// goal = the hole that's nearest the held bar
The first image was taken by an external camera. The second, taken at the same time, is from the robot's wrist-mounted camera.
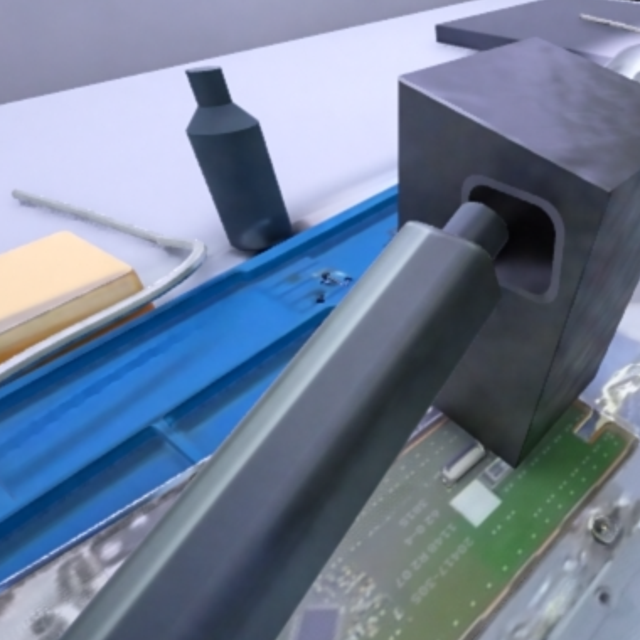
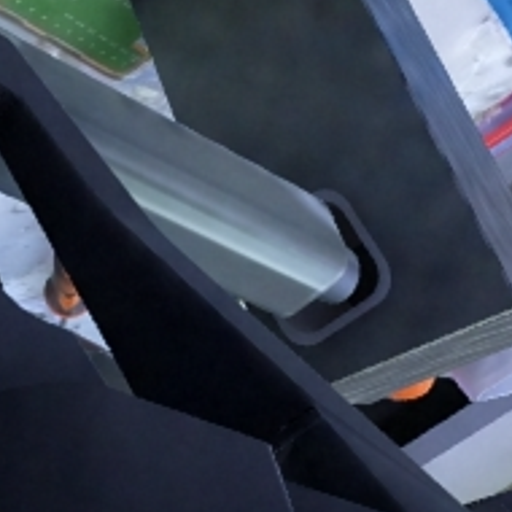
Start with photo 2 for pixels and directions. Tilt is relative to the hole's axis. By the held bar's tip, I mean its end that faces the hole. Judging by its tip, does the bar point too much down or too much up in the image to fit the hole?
down

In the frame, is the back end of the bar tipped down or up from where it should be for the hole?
up

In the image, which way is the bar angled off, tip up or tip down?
Tip down

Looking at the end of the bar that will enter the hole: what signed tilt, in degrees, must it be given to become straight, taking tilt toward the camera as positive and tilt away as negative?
-18°

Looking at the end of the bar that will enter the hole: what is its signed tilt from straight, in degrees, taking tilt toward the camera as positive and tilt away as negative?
18°

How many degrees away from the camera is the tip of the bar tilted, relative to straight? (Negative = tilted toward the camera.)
-18°

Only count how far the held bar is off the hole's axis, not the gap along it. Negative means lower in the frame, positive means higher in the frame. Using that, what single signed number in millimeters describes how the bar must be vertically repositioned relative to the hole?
+1 mm

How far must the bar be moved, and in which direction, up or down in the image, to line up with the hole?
1 mm up

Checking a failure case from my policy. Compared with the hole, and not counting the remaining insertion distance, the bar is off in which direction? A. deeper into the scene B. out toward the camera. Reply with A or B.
B

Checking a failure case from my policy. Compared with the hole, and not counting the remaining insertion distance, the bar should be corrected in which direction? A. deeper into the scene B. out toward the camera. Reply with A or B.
A
